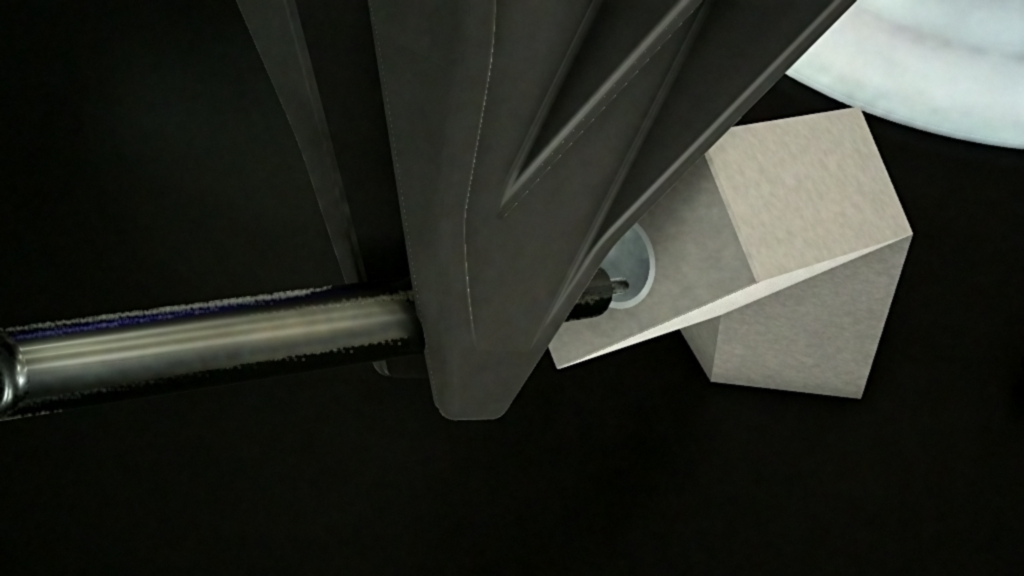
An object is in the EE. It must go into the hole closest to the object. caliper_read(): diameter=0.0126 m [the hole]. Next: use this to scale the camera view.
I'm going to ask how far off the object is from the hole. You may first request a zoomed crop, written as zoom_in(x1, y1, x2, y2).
zoom_in(530, 160, 730, 360)
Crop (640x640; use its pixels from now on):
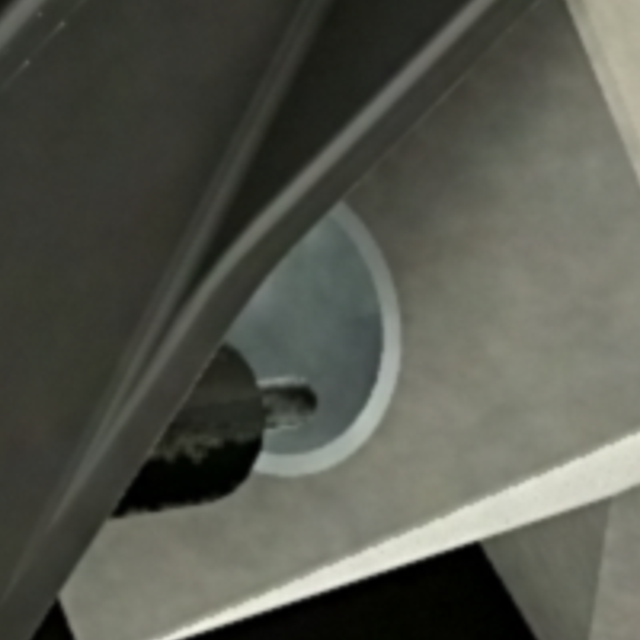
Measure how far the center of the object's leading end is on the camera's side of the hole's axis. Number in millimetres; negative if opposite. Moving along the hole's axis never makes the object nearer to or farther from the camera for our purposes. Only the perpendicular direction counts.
1.0
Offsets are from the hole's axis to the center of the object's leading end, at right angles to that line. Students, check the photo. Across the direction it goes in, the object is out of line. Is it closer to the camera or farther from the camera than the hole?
Closer
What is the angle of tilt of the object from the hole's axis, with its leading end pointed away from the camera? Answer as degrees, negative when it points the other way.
3
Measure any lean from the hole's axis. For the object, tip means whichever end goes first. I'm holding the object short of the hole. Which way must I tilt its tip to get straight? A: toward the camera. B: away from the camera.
A
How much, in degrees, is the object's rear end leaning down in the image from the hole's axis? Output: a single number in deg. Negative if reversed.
-4
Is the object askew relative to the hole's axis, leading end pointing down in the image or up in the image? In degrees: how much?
down, 4 degrees
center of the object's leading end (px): (307, 399)
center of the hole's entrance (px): (272, 321)
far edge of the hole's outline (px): (170, 350)
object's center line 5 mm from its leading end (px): (245, 408)
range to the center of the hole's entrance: 22.2 cm
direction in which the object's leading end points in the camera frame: [0.62, -0.08, 0.78]
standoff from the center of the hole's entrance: 0.3 mm
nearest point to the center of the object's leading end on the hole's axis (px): (268, 322)
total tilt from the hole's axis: 5 degrees
